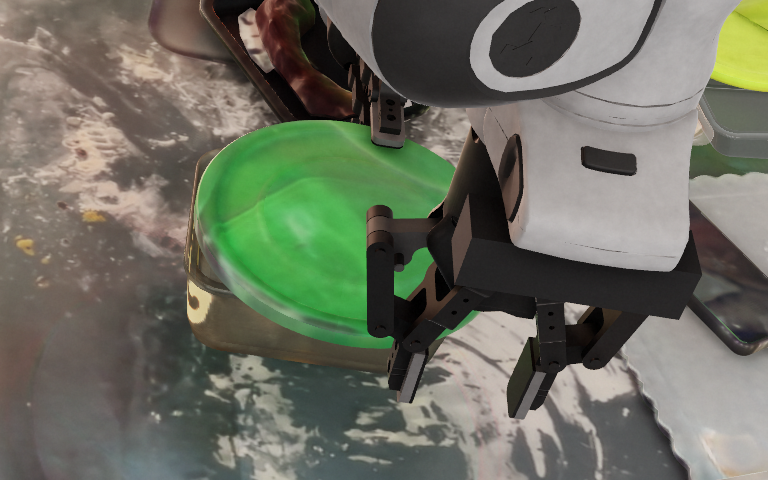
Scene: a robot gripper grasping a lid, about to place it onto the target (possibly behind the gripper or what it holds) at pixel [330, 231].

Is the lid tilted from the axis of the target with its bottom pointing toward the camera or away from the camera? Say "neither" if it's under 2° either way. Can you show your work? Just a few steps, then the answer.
Bottom at (349, 232)
10 mm back along its center line: (352, 220)
If it were straight, that would be at (352, 220)
The difference has a component of 0.1 px away from the camera
At about 1.06 px/mm, that's 0.1 / 1.06 = 0.1 mm
Its tail end leans asin(0.1 / 10) = 1° that way, so its bottom points toward the camera
Answer: neither
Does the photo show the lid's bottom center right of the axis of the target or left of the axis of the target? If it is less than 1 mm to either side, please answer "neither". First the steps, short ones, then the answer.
Bottom at (349, 232), target at (330, 231)
Gap along the axis ≈ 9.7 mm
Pushed straight on, it lands at (346, 243)
Its miss has a component of 18.8 px right
Scale that way ≈ 1.57 px/mm
Offset = 18.8 / 1.57 = 12.0 mm
Answer: right
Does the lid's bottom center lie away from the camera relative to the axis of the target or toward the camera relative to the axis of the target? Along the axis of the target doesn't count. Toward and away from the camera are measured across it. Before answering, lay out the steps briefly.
Bottom at (349, 232), target at (330, 231)
Gap along the axis ≈ 9.7 mm
Pushed straight on, it lands at (346, 243)
Its miss has a component of 6.7 px toward the camera
Scale that way ≈ 1.06 px/mm
Offset = 6.7 / 1.06 = 6.3 mm
Answer: toward
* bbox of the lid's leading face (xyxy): [194, 131, 500, 348]
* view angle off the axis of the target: 48°
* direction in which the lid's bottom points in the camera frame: [-0.22, 0.72, 0.66]
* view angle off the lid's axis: 49°
